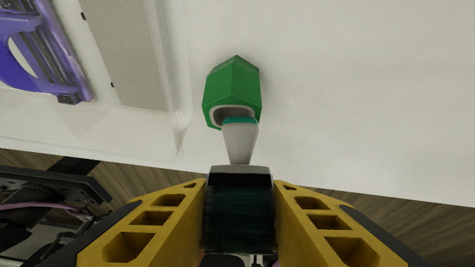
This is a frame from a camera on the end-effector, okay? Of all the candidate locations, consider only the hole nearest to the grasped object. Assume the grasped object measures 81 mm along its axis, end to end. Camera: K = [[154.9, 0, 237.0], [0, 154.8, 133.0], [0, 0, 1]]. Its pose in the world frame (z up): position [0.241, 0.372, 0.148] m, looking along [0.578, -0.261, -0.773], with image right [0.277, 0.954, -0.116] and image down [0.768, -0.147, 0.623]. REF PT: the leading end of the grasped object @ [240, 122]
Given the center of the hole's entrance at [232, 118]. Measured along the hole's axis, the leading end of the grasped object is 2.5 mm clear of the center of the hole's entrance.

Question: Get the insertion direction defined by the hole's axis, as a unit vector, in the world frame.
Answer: [-0.35, 0.00, -0.94]
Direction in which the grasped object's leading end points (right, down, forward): [0.02, -0.84, 0.53]

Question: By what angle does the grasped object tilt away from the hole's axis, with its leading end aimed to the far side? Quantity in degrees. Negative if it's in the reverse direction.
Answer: 1
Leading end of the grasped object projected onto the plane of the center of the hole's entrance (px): [240, 119]

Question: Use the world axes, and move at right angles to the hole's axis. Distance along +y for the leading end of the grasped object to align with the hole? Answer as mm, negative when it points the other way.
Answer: -5.5
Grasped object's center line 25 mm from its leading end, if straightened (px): [240, 151]
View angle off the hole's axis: 53°

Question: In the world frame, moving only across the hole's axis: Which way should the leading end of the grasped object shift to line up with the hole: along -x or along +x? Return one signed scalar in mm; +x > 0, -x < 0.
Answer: -3.3
